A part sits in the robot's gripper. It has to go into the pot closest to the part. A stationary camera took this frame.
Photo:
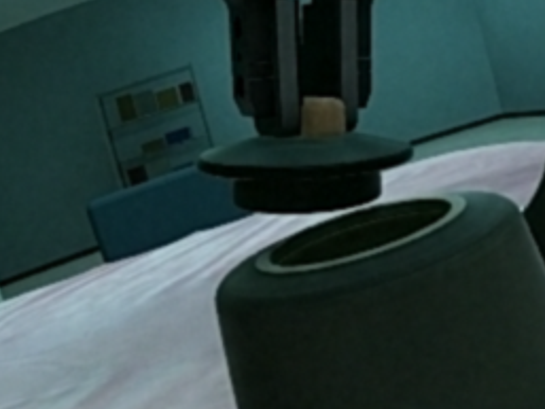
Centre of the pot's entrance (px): (359, 229)
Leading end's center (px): (307, 195)
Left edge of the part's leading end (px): (232, 200)
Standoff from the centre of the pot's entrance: 11 mm
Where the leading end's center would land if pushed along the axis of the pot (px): (318, 232)
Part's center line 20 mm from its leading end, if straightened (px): (286, 127)

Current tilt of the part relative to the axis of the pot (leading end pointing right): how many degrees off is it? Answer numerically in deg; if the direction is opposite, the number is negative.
-14

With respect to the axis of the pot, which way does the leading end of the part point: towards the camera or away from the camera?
Away

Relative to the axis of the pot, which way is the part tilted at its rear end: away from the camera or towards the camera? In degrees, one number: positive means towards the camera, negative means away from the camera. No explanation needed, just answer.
5

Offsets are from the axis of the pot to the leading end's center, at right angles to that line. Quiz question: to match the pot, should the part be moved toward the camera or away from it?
Toward it

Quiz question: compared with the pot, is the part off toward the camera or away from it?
Away from it
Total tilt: 15°
